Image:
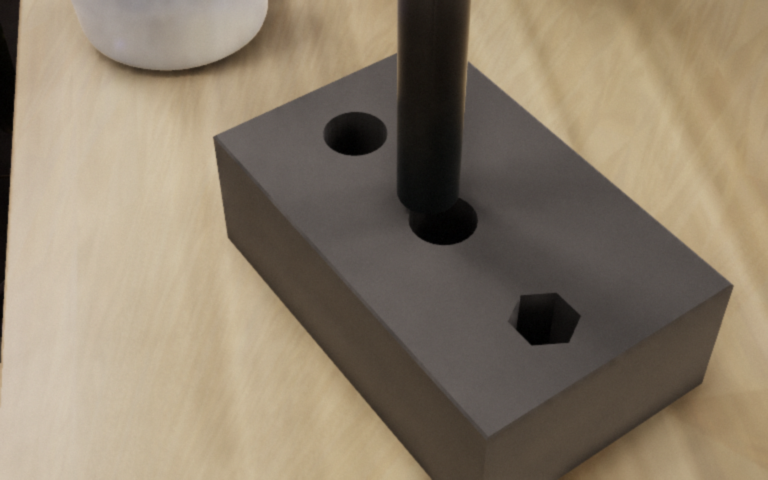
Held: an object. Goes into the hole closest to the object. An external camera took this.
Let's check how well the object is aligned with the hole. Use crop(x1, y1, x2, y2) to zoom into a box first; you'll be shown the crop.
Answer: crop(250, 0, 530, 280)
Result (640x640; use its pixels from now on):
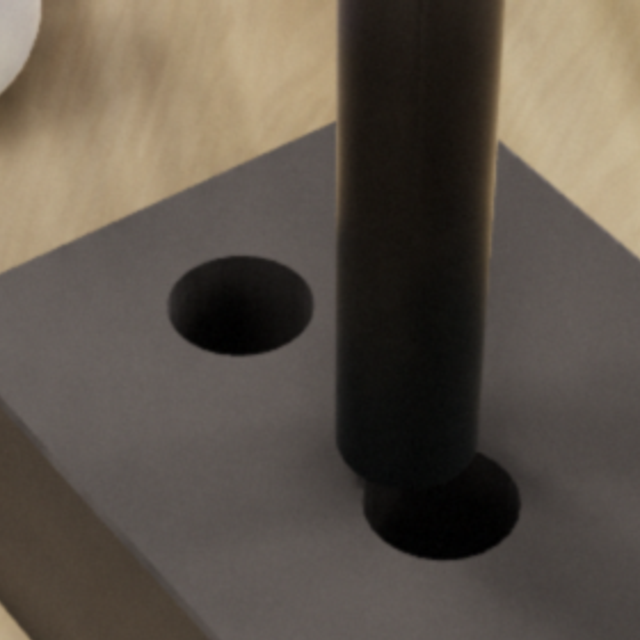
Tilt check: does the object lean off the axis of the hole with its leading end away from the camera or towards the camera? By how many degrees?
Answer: 3° away
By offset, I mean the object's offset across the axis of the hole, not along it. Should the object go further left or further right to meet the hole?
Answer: right
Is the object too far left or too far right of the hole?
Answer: left
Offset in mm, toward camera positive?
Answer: -6.0 mm
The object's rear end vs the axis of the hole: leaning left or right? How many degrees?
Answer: 0°
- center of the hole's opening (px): [441, 501]
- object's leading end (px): [406, 439]
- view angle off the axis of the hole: 43°
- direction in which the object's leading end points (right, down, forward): [0.01, 0.64, 0.77]
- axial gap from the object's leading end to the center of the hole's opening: 2.8 mm
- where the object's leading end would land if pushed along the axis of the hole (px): [406, 458]
